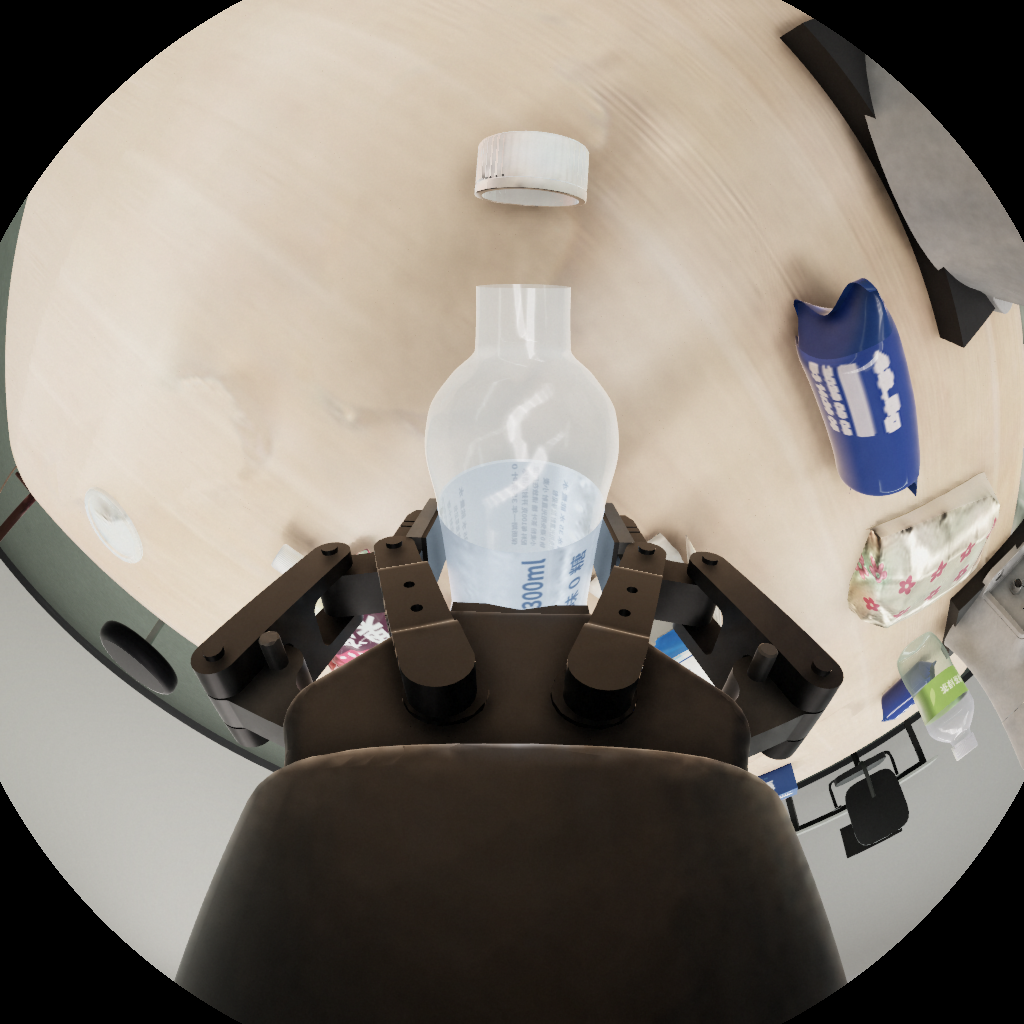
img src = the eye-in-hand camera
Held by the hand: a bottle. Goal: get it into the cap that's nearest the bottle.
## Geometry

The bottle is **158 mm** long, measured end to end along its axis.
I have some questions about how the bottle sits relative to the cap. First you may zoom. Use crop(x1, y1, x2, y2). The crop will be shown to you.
crop(260, 110, 700, 550)
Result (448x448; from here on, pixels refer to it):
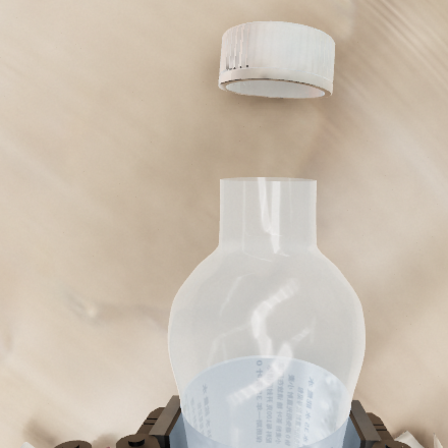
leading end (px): x=268, y=178
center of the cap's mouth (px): x=275, y=89
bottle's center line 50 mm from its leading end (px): x=266, y=344
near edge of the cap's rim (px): x=276, y=80
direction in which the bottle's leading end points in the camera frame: [0.00, -0.82, -0.57]
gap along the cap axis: 26.9 mm
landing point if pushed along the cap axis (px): x=274, y=83

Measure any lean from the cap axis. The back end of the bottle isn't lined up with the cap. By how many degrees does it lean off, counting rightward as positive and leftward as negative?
+3°

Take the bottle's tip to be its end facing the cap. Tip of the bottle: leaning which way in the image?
Left

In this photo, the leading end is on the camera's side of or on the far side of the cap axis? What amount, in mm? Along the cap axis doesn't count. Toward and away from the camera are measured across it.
camera's side, 8.9 mm

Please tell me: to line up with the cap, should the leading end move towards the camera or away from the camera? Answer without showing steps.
away
